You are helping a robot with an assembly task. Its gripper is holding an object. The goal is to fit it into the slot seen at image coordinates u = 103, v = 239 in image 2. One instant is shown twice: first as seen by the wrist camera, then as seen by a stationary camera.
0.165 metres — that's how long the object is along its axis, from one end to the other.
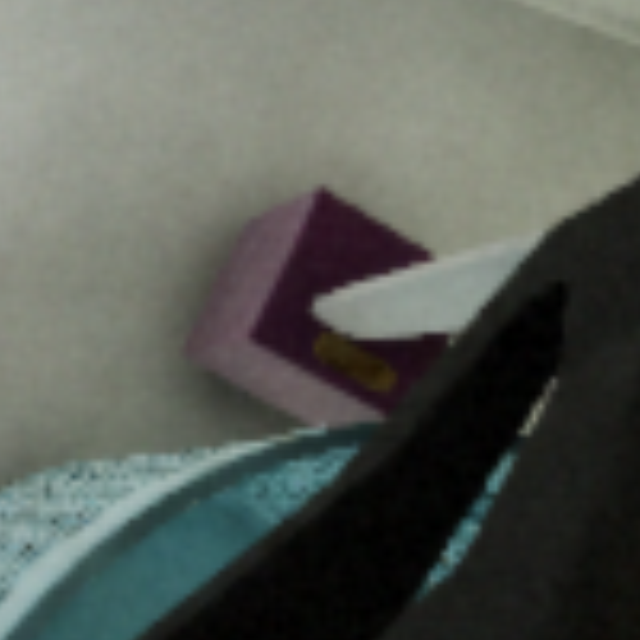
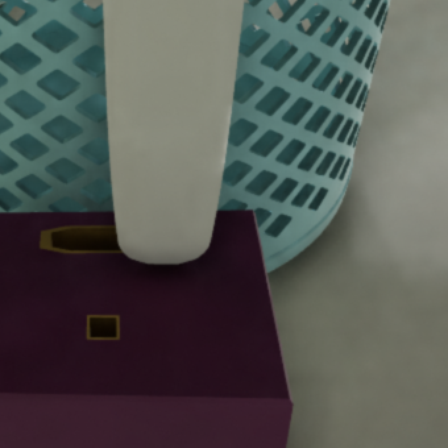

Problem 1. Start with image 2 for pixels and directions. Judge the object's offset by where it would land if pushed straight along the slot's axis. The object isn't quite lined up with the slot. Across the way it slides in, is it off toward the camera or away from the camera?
toward
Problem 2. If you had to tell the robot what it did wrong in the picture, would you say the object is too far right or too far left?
I'd say it's too far right.
